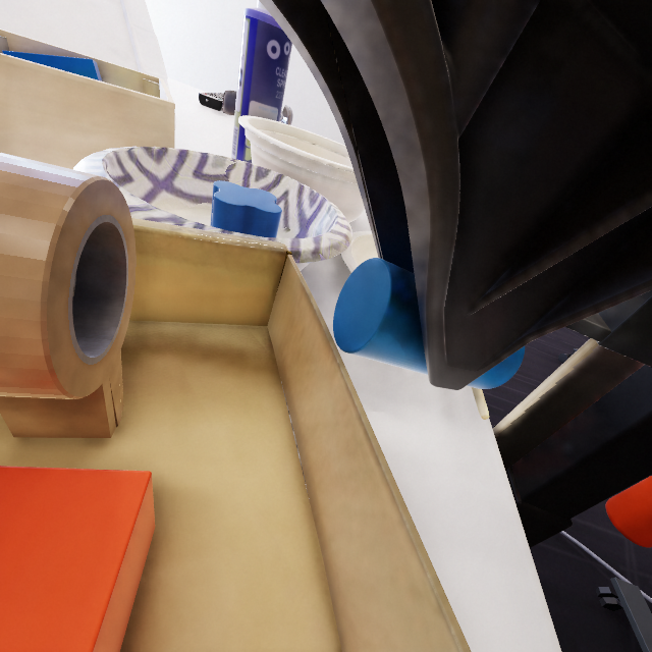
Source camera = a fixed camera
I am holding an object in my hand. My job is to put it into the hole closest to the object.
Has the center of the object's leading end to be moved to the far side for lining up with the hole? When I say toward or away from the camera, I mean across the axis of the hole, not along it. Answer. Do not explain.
No
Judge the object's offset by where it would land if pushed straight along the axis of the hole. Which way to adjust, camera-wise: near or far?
Near.
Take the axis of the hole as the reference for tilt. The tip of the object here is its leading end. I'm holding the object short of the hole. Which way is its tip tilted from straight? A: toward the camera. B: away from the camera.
A
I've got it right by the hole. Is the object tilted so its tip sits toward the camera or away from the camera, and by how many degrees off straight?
Tip toward the camera, 7°
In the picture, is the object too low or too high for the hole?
It's too high in the picture.
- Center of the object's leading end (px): [358, 304]
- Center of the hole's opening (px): [104, 290]
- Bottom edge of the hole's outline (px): [97, 356]
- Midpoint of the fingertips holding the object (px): [424, 353]
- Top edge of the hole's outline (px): [112, 223]
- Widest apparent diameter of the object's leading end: 101 px
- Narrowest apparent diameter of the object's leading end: 50 px
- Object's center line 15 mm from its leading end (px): [396, 318]
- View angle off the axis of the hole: 72°
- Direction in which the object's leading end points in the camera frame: [-0.86, -0.27, -0.43]
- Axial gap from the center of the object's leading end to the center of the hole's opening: 63 mm
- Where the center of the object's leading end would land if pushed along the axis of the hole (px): [110, 264]
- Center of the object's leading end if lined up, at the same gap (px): [357, 325]
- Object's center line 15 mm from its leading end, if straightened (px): [401, 311]
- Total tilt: 11°
